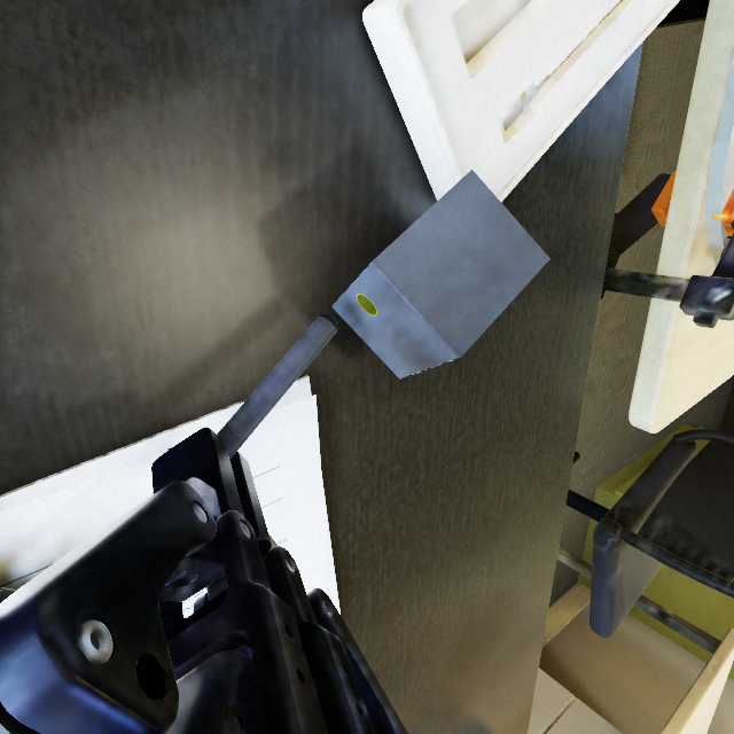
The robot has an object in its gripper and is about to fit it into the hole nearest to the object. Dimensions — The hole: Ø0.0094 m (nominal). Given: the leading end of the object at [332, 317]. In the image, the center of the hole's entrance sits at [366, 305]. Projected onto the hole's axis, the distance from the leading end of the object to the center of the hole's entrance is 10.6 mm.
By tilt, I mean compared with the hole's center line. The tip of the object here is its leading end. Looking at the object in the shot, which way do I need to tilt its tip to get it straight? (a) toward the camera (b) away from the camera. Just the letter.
a
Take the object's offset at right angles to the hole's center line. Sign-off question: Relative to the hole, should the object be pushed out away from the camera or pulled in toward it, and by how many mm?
In toward the camera, 6.0 mm
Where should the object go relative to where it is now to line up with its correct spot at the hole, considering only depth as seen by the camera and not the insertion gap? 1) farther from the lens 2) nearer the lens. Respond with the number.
2
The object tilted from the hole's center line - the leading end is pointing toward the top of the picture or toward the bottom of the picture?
Up
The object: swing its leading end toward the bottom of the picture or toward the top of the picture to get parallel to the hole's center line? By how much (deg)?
6° down
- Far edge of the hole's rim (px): [363, 308]
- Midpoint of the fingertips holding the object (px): [200, 462]
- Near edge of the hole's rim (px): [370, 301]
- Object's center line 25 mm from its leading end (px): [289, 368]
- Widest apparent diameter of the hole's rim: 26 px
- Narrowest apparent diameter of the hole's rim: 10 px
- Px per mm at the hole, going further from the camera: 1.1
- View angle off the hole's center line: 67°
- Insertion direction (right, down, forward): [0.67, -0.68, 0.32]
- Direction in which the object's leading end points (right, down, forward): [0.56, -0.73, 0.39]
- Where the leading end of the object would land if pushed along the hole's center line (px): [352, 299]
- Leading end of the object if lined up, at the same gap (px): [346, 324]
